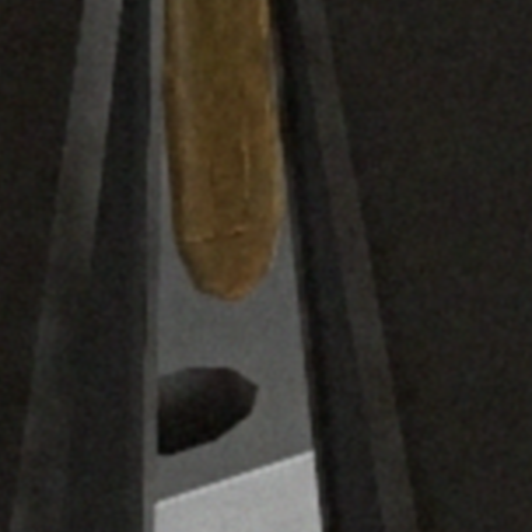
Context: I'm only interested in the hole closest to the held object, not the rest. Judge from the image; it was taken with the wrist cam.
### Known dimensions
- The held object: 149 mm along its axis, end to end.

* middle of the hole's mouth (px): (181, 410)
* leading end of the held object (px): (233, 291)
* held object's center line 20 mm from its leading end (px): (222, 140)
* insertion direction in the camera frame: [0.17, 0.52, 0.84]
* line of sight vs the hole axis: 27.3 degrees
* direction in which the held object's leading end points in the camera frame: [0.08, 0.53, 0.84]
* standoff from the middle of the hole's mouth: 22 mm
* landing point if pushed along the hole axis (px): (269, 421)

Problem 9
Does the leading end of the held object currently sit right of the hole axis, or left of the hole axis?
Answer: right

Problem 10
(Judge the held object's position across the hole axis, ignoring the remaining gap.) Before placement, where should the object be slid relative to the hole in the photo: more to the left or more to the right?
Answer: It should be slid more to the left.

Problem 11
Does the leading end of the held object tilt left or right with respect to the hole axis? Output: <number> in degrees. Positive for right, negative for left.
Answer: -5.4

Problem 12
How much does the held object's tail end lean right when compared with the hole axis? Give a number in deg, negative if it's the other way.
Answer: 5.4

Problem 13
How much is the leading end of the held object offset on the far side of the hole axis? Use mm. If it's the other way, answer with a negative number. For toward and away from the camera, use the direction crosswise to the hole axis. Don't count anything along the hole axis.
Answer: -3

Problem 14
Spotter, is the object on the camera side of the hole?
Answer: Yes
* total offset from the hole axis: 7 mm
